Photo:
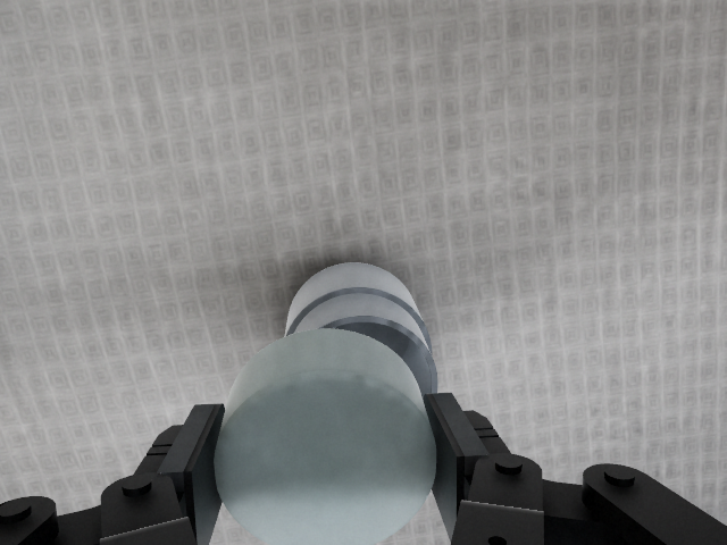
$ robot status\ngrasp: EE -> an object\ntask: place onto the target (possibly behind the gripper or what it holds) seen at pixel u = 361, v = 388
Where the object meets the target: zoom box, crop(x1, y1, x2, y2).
crop(130, 145, 530, 545)
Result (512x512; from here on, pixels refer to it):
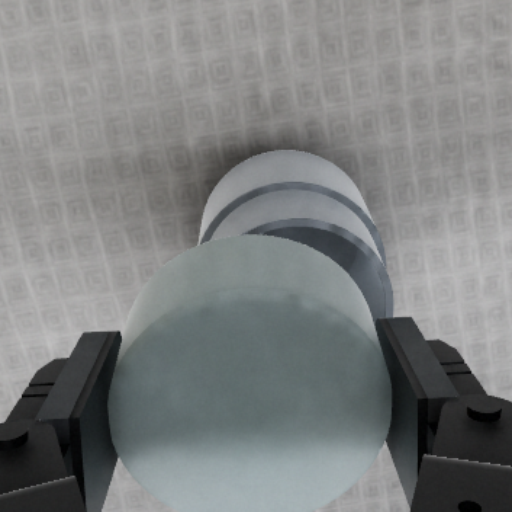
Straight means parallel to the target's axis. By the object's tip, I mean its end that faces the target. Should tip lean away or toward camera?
away
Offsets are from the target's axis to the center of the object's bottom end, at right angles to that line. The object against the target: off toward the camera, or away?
toward the camera
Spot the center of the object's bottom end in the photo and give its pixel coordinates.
(250, 346)
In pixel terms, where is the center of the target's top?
(296, 311)
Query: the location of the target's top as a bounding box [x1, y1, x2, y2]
[198, 220, 391, 396]
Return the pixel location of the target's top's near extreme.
(290, 218)
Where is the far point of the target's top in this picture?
(301, 398)
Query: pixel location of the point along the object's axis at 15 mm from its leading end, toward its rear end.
(251, 392)
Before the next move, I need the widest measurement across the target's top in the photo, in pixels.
198
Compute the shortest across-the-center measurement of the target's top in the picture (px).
176
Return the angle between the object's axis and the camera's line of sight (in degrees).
34
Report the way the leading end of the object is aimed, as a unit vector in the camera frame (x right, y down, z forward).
[-0.07, -0.35, 0.93]
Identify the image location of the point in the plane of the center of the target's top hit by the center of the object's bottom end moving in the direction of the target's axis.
(250, 311)
